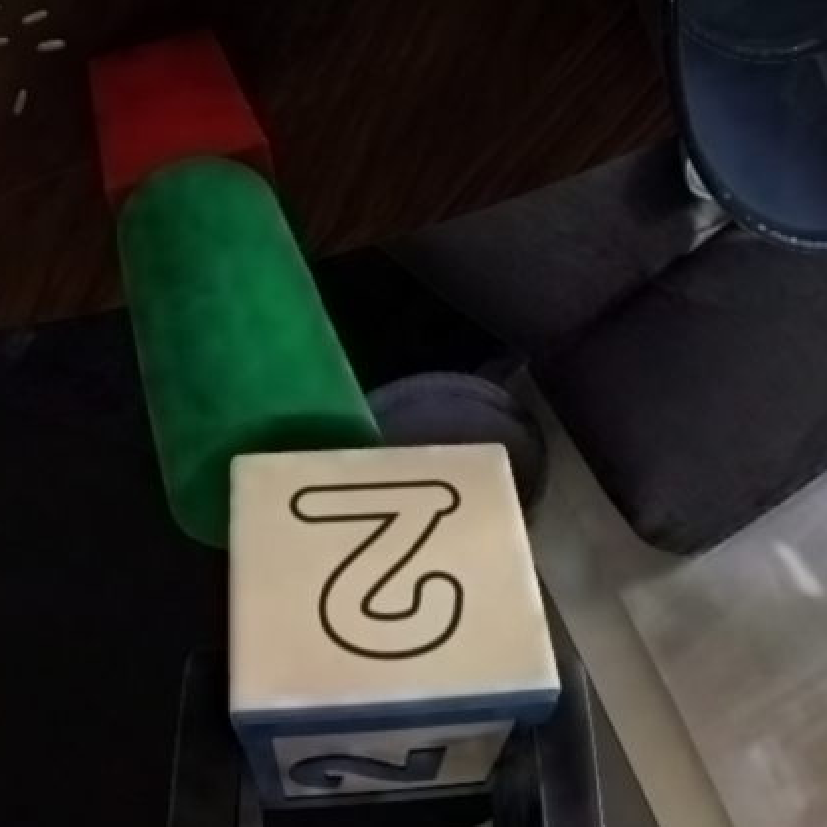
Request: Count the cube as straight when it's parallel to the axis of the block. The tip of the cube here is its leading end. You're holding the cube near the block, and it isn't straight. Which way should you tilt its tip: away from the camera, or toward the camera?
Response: toward

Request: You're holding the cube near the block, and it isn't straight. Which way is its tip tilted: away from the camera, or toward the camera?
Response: away

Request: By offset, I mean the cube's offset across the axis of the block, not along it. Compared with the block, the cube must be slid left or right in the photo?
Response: Left

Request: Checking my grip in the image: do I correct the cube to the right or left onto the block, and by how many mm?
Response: Left, 8.4 mm

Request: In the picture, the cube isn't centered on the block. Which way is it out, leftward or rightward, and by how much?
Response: Rightward, 8.4 mm

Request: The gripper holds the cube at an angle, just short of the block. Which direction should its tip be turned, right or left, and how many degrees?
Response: Left, 13 degrees
